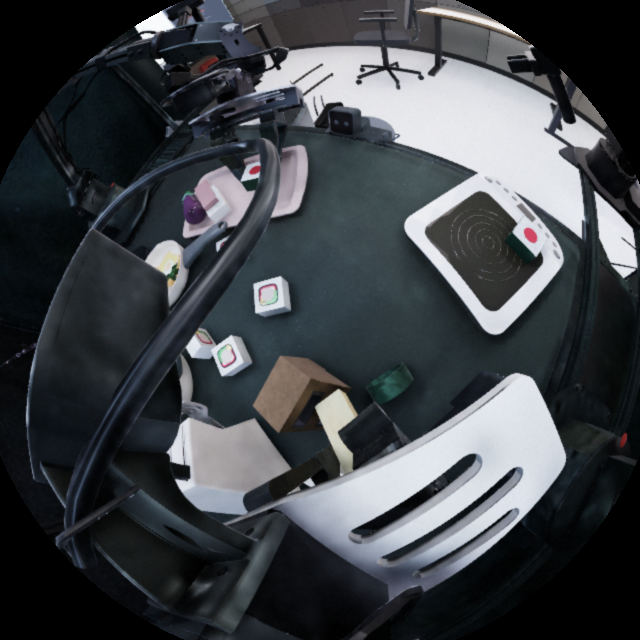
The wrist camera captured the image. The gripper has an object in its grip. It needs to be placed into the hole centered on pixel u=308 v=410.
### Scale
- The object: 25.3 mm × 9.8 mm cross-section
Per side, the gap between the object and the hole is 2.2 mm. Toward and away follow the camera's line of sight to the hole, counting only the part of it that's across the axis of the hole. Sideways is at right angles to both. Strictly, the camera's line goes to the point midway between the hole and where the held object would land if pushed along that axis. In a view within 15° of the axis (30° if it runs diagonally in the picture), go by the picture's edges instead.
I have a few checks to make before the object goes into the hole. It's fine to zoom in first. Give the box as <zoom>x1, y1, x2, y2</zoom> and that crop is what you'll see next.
<zoom>260, 330, 380, 450</zoom>
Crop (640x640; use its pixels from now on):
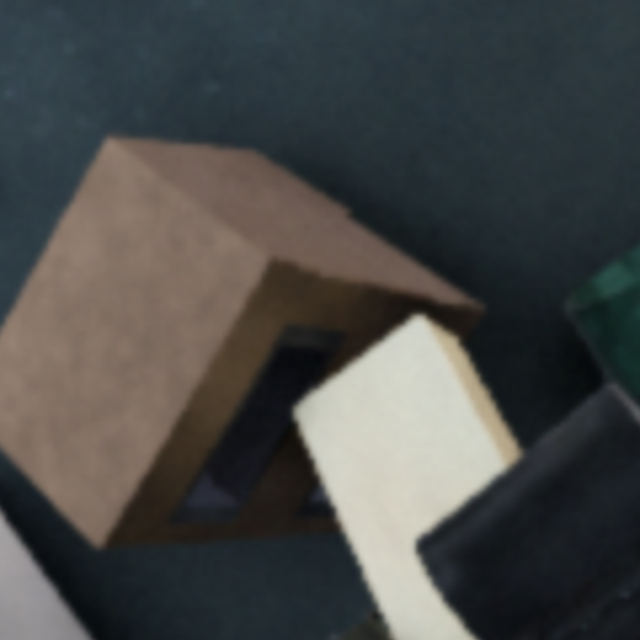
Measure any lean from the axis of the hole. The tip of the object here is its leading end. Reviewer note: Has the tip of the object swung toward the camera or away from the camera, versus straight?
The tip has swung 8° away from the camera.
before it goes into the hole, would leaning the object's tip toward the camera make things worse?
no
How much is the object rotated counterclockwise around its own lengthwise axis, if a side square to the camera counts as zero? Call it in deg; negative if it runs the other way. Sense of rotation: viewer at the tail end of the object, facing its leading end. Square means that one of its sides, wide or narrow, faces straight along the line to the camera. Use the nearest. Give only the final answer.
20
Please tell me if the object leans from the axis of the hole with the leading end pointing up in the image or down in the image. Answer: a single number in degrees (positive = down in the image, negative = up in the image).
-23
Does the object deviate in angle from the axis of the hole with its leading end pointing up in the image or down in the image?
up
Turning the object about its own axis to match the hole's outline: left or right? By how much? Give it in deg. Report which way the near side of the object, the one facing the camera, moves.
left, 8°
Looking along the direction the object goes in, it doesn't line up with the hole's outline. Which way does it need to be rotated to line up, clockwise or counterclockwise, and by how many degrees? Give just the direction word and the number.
counterclockwise 8
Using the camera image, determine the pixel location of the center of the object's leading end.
(372, 370)
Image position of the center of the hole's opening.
(258, 428)
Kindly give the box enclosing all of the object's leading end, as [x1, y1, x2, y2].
[290, 310, 452, 425]
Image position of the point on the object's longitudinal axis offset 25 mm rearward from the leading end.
(438, 502)
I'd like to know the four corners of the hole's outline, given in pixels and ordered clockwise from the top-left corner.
(281, 344), (331, 351), (238, 505), (183, 506)
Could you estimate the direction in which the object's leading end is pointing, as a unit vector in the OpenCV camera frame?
[-0.34, -0.54, 0.77]
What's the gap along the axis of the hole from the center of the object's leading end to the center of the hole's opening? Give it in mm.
7.8 mm
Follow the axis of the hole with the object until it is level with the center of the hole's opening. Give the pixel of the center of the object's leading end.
(335, 343)
